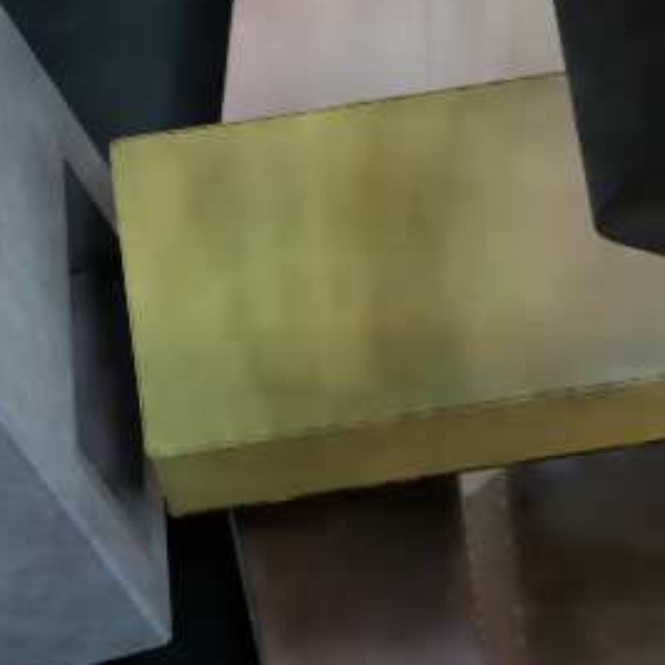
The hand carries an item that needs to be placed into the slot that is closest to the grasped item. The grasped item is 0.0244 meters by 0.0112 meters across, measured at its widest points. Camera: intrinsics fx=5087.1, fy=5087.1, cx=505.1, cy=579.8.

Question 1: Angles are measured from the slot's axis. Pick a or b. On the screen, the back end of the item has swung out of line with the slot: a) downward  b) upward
a

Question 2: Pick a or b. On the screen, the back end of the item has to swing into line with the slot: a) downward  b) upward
b

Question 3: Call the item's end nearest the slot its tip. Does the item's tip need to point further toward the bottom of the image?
Yes

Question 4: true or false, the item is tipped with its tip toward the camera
true

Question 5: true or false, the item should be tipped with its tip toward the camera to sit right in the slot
false

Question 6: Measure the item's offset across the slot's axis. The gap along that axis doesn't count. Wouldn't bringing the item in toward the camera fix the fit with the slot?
No
